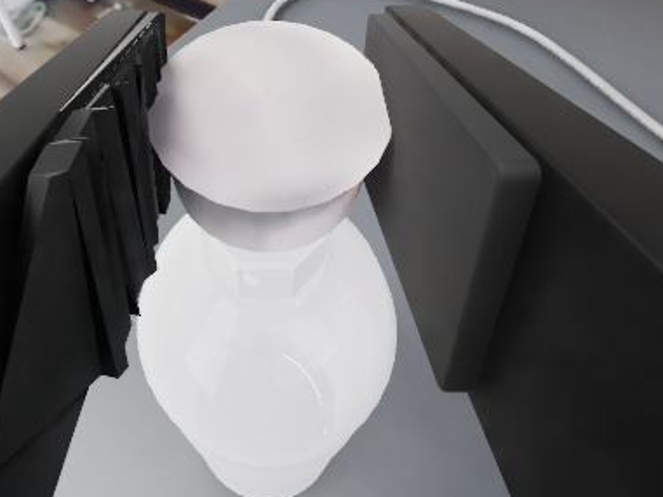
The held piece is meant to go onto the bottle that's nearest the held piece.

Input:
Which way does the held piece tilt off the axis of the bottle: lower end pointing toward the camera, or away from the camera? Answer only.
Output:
away
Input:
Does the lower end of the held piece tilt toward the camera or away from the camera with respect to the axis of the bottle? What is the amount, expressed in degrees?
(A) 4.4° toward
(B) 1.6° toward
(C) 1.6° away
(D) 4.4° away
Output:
D
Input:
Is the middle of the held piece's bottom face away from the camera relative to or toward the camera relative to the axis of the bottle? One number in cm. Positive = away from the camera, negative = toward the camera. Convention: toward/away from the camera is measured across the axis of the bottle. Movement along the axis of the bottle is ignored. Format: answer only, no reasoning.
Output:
-0.04
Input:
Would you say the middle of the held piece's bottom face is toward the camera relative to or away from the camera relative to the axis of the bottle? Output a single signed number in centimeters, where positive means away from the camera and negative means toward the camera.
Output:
-0.04
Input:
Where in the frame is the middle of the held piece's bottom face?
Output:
(266, 163)
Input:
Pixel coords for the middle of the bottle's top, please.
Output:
(264, 209)
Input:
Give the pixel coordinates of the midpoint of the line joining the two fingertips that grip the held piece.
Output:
(265, 90)
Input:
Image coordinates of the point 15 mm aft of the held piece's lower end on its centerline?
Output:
(267, 107)
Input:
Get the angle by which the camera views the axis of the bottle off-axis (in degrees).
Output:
31.1°
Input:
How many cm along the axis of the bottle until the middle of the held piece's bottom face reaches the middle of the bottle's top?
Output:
1.55 cm
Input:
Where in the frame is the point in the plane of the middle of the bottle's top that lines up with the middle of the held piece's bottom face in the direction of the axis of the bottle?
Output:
(266, 210)
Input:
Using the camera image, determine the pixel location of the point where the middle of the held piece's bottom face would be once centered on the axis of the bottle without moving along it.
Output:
(263, 161)
